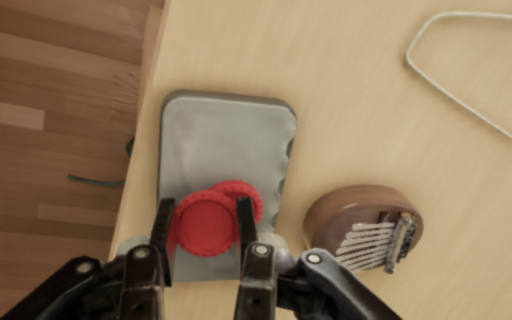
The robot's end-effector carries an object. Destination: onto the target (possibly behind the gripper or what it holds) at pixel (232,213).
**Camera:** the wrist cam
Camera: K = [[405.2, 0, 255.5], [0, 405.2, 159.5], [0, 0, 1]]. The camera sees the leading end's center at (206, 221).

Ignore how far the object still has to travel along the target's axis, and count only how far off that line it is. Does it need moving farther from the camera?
Yes.

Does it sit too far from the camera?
No.

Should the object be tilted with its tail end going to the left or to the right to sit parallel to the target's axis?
Right

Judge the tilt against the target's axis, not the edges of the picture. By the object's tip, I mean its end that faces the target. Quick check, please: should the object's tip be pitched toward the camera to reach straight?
Yes

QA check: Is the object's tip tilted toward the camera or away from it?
The tip is tilted 17.8° away from the camera.

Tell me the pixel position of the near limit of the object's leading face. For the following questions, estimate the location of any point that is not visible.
(200, 189)

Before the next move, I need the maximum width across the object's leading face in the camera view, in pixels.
67

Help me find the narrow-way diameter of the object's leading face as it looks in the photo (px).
62

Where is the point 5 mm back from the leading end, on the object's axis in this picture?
(206, 225)

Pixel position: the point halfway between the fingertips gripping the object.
(206, 212)

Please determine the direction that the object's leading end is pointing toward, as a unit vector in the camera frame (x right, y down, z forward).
[-0.08, -0.23, 0.97]

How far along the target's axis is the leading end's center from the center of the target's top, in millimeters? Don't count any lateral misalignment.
5.3 mm

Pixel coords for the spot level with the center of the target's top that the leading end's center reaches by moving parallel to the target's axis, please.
(205, 214)

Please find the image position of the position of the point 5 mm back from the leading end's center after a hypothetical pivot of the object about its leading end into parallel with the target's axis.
(208, 227)

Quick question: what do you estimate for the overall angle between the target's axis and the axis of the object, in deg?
18.4
